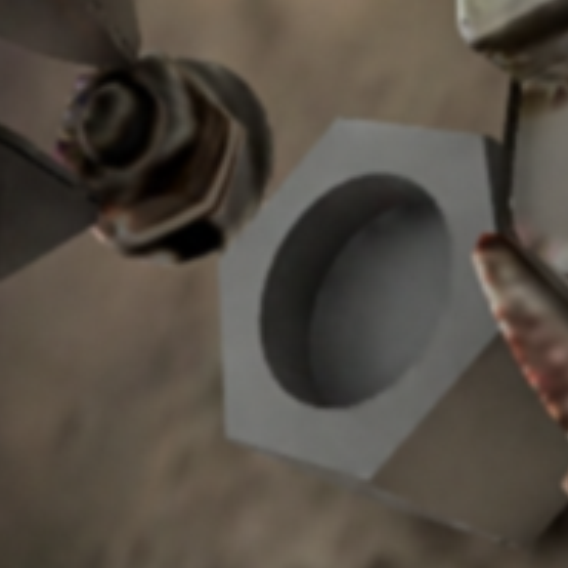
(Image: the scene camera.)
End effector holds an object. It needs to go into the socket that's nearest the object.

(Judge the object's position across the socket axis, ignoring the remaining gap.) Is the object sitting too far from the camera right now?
No
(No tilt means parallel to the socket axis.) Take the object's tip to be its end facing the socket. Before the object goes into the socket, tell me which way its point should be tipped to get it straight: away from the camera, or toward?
Toward
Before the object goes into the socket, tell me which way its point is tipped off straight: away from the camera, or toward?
Away
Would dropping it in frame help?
Yes
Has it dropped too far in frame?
No
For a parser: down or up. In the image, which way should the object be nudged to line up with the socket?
down
